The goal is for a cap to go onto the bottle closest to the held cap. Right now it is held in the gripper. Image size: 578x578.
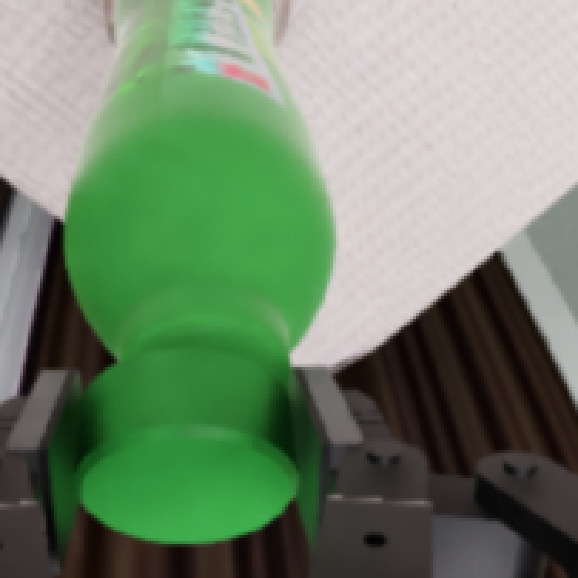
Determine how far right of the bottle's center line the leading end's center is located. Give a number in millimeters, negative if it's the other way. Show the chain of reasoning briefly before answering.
Leading end at x=185, y=416, bottle at x=205, y=390
Gap along the axis ≈ 4.5 mm
Pushed straight on, it lands at x=185, y=400
Its miss has a component of 19.7 px left
Scale that way ≈ 5.22 px/mm
Offset = 19.7 / 5.22 = 3.8 mm
Answer: -3.8
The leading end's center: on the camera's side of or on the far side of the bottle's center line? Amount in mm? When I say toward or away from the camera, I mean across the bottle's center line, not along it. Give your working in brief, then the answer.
Leading end at x=185, y=416, bottle at x=205, y=390
Gap along the axis ≈ 4.5 mm
Pushed straight on, it lands at x=185, y=400
Its miss has a component of 9.9 px away from the camera
Scale that way ≈ 3.78 px/mm
Offset = 9.9 / 3.78 = 2.6 mm
Answer: far side, 2.6 mm
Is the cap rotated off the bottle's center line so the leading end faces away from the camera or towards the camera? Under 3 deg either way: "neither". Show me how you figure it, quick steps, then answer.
If it were straight, the cap would be seen about 45° from end-on
It's seen about 54° from end-on
Its rear end leans 54 - 45 = 9° away from the camera, so its leading end points towards the camera
Answer: towards
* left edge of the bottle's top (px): x=117, y=391
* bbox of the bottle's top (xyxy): [118, 322, 290, 448]
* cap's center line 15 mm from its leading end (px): x=186, y=484
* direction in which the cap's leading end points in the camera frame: [-0.03, -0.70, 0.71]
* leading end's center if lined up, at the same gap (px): x=205, y=406
